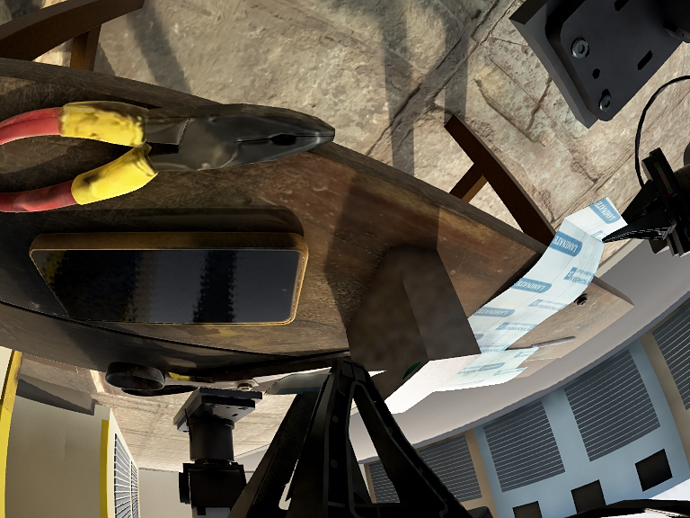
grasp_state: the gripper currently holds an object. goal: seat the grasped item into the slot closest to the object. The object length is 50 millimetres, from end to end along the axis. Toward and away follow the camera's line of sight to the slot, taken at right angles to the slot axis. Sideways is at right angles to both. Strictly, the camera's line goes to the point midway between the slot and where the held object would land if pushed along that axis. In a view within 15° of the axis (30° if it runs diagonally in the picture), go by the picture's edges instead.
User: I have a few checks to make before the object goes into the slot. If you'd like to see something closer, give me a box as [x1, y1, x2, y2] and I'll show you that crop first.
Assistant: [180, 218, 480, 518]
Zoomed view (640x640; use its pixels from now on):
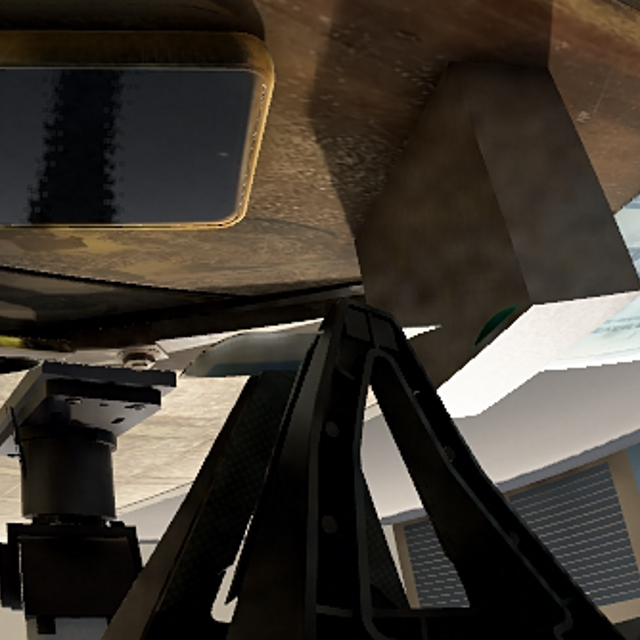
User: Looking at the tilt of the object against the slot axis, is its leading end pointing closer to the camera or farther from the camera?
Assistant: Farther
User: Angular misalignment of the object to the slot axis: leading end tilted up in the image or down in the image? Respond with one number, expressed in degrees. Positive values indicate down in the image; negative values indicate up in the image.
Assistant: 1
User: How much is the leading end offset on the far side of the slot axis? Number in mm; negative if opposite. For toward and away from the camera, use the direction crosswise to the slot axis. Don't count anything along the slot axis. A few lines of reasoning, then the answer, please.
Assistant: Leading end at (403, 343), slot at (493, 323)
Gap along the axis ≈ 28.2 mm
Pushed straight in, it lands at (513, 331)
Its miss has a component of 19.9 px closer to the camera
Scale that way ≈ 2.08 px/mm
Offset = 19.9 / 2.08 = 9.6 mm
Answer: -9.6
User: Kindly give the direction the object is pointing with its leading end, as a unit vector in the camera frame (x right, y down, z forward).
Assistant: [0.71, 0.21, 0.67]
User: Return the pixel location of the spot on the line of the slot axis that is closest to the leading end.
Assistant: (386, 334)
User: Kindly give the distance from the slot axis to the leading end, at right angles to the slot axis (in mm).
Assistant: 9.9 mm
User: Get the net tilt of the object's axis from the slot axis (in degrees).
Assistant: 26°
